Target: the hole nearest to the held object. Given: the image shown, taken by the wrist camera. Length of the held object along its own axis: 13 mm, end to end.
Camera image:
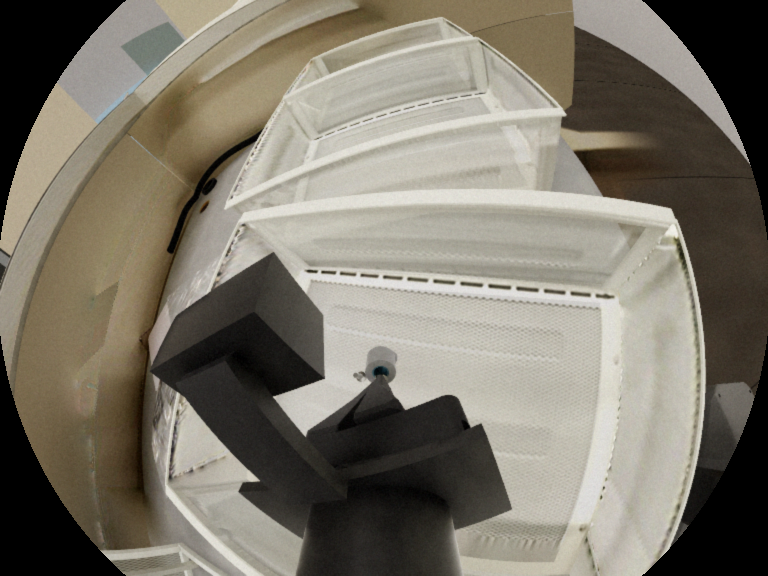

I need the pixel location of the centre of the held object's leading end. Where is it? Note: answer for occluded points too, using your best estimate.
(381, 377)
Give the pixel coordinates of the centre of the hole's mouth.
(380, 372)
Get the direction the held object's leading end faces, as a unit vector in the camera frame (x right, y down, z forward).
[0.00, -0.25, 0.97]
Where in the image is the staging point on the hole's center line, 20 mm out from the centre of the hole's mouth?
(380, 389)
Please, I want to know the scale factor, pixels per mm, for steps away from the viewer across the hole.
1.1
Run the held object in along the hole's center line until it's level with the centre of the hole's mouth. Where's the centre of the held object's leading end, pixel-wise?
(381, 375)
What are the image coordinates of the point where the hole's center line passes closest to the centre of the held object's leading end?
(380, 374)
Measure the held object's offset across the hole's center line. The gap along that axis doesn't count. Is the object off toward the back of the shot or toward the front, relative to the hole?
Toward the back
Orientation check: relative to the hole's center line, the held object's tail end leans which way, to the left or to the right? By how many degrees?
Hard to tell from this view: probably between 9° left and 27° right. A closer look or another angle would help.
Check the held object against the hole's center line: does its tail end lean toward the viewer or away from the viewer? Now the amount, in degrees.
Hard to tell from this view: somewhere between 20° toward and 16° away. I'd look again from closer, or from another side.
